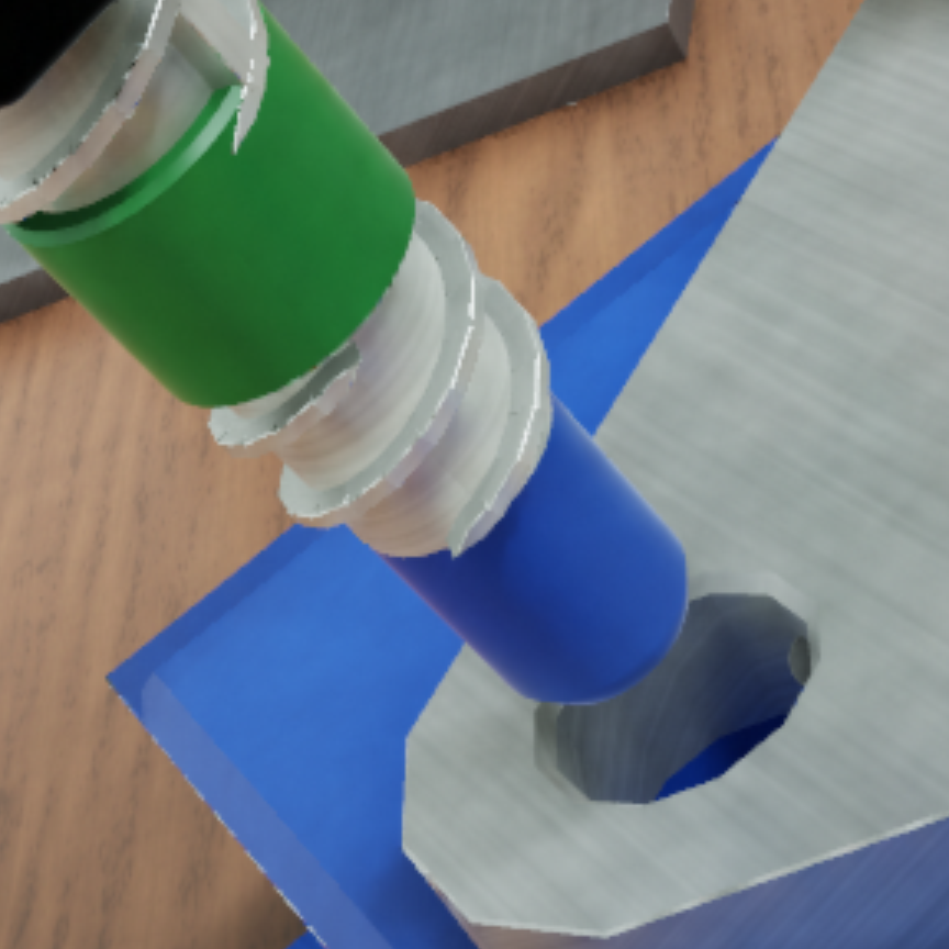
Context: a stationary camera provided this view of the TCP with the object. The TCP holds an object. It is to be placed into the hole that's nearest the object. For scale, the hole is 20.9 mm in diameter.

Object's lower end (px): (611, 631)
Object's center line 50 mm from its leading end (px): (174, 161)
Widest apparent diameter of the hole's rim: 301 px
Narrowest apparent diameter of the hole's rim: 181 px
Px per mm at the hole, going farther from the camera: 8.2
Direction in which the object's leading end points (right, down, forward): [0.54, 0.50, 0.68]
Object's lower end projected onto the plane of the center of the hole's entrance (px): (672, 724)
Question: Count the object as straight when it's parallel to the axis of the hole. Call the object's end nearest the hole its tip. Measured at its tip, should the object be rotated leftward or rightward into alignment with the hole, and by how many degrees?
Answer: Leftward, 8°
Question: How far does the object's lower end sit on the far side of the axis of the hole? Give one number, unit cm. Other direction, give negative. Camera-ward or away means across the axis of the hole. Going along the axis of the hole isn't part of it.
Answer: -0.4
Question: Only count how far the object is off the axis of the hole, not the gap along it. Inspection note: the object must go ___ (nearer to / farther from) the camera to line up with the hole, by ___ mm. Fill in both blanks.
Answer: Farther from, 4 mm
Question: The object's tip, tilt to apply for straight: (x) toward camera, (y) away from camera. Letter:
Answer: x
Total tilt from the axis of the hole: 9°
